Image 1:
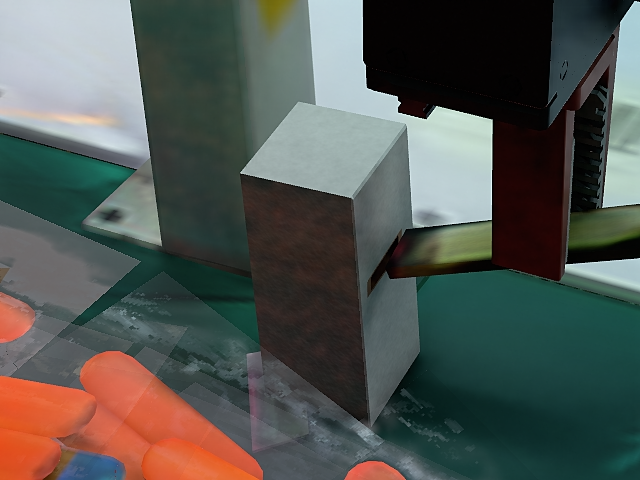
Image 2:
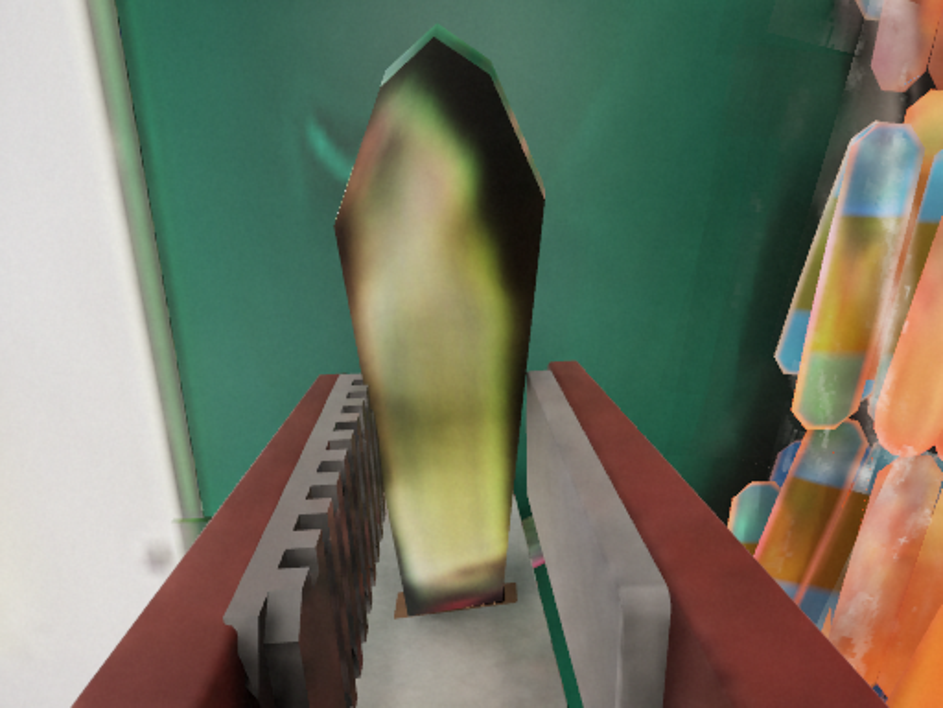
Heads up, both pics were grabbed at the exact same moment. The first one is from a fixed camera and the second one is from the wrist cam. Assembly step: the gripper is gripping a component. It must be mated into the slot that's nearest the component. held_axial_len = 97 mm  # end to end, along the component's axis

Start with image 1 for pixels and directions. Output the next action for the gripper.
Tilt the component's rear end 16° toward the bottom of the picture and 14° away from the viewer, pivoting on its leading end. Move the component 3.1 mm toward the bottom of the picture and 2.3 mm away from the viewer. Then guide it straight in.
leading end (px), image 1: (396, 254)
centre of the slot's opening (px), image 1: (384, 262)
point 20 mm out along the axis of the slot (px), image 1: (450, 277)
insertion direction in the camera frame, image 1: [-0.90, -0.21, 0.38]
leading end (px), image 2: (455, 600)
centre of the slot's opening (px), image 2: (457, 600)
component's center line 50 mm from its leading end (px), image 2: (445, 425)
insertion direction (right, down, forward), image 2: [0.04, 0.93, 0.36]
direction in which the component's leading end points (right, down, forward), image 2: [0.01, 0.74, 0.67]
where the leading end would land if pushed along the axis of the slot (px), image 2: (456, 615)
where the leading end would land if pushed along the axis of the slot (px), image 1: (384, 251)
